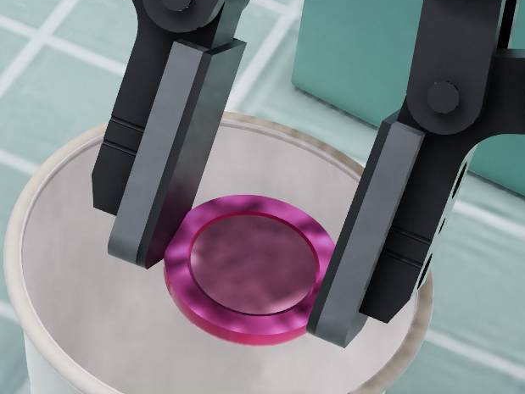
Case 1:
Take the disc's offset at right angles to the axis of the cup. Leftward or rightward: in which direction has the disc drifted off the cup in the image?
Rightward

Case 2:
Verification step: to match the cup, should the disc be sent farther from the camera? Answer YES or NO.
YES

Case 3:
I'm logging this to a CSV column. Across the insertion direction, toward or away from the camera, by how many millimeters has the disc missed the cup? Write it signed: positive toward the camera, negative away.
7.2
